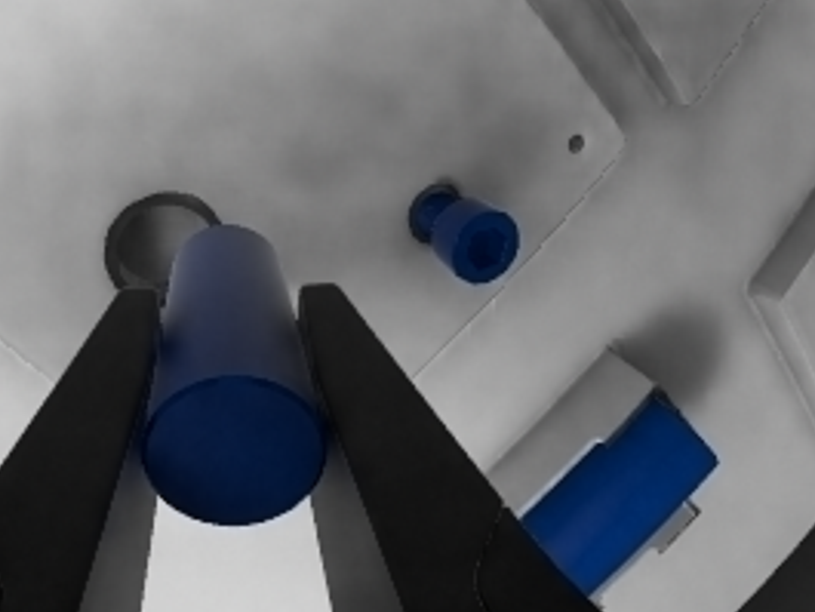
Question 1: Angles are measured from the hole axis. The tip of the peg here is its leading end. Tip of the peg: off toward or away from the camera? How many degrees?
Away, 7°

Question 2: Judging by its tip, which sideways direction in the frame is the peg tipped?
Right

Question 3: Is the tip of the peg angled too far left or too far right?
Too far right

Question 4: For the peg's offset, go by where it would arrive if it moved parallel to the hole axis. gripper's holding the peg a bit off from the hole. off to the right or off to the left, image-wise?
to the right

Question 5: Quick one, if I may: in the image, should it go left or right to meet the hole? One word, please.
left

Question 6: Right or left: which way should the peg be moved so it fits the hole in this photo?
left
